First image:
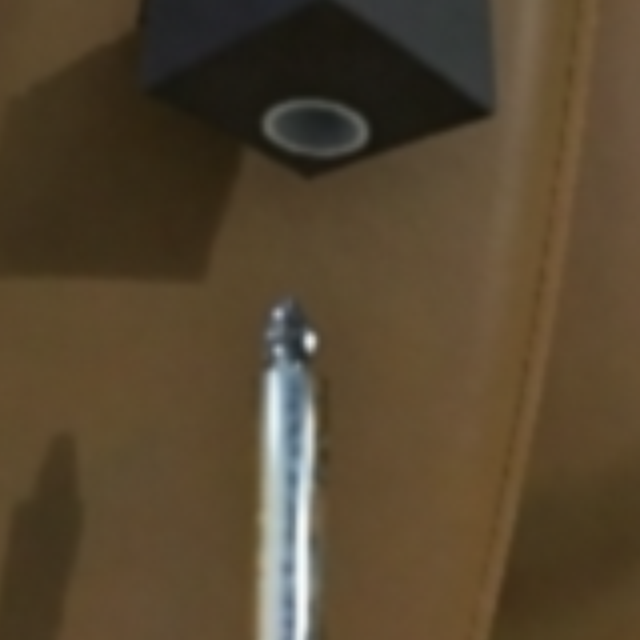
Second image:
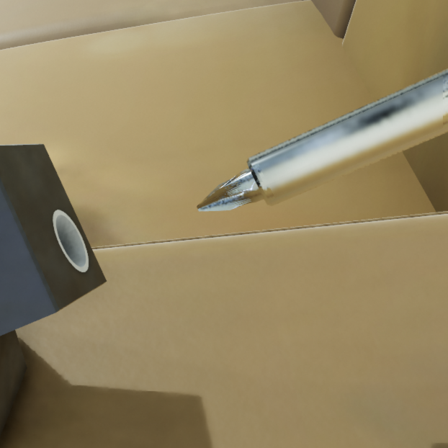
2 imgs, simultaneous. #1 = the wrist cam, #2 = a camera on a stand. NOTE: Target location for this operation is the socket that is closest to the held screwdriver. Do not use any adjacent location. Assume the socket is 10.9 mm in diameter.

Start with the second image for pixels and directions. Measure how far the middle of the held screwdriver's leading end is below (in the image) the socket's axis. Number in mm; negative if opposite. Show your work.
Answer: Leading end at [197, 208], socket at [71, 240]
Gap along the axis ≈ 24.4 mm
Pushed straight in, it lands at [81, 260]
Its miss has a component of 22.1 px toward the bottom of the picture
Scale that way ≈ 5.21 px/mm
Offset = 22.1 / 5.21 = 4.2 mm
Final answer: 4.2
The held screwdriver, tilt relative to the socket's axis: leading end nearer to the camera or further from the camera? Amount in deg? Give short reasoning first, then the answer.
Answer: If it were straight, the held screwdriver would be seen about 79° from end-on
It's seen about 84° from end-on
Its tail end leans 84 - 79 = 5° further from the camera, so its leading end points nearer to the camera
Final answer: 5° nearer
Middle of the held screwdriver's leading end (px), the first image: [288, 296]
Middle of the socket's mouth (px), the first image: [315, 128]
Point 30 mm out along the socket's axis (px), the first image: [309, 327]
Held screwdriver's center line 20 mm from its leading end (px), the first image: [289, 446]
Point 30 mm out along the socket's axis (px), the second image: [216, 174]
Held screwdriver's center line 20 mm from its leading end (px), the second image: [307, 161]
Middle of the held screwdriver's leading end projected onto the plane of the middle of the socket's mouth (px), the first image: [294, 139]
